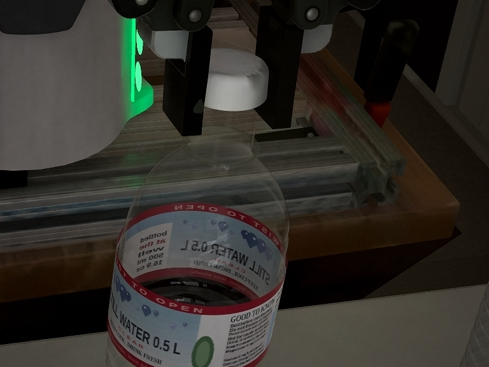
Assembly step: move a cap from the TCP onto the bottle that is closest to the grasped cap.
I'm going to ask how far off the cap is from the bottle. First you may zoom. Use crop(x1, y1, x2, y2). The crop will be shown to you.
crop(150, 30, 280, 160)
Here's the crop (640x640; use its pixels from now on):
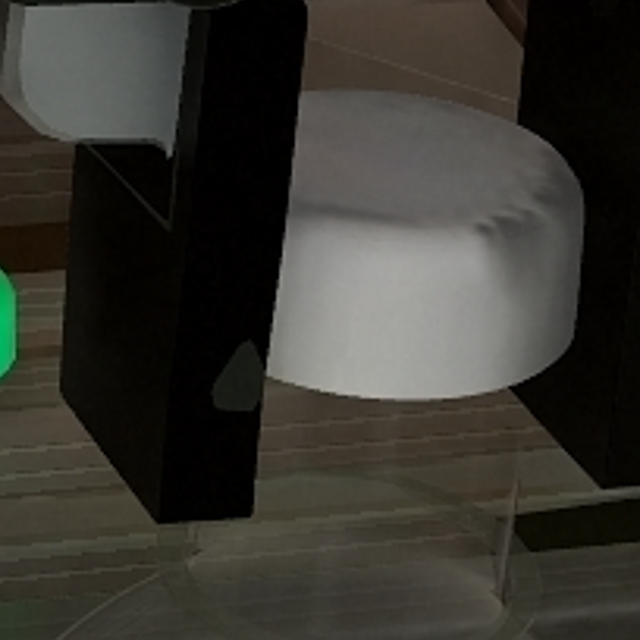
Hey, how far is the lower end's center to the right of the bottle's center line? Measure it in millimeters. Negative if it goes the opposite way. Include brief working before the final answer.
Lower end at (372, 313), bottle at (366, 442)
Gap along the axis ≈ 9.4 mm
Pushed straight on, it lands at (355, 428)
Its miss has a component of 12.5 px to the left
Scale that way ≈ 14.14 px/mm
Offset = 12.5 / 14.14 = 0.9 mm
Answer: -0.9
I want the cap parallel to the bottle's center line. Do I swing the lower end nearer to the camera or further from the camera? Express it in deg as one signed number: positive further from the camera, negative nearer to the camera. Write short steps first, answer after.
If it were straight, the cap would be seen about 62° from end-on
It's seen about 65° from end-on
Its tail end leans 65 - 62 = 3° further from the camera, so its lower end points nearer to the camera
Answer: 3
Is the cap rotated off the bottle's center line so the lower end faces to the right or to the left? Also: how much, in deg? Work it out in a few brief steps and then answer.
Lower end at (372, 313)
10 mm back along its center line: (386, 182)
If it were straight, that would be at (389, 186)
The difference has a component of 4.5 px to the left
At about 14.47 px/mm, that's 4.5 / 14.47 = 0.3 mm
Its tail end leans asin(0.3 / 10) = 2° that way, so its lower end points to the right
Answer: right, 2°
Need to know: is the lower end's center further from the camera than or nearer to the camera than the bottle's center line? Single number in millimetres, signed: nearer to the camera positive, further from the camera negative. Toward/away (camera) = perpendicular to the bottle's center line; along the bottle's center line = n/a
-1.7
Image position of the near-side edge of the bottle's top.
(355, 523)
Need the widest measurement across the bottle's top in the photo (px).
318 px
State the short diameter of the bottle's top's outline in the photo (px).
158 px
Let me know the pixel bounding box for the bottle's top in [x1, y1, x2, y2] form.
[208, 364, 524, 524]
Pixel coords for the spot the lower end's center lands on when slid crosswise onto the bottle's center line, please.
(382, 326)
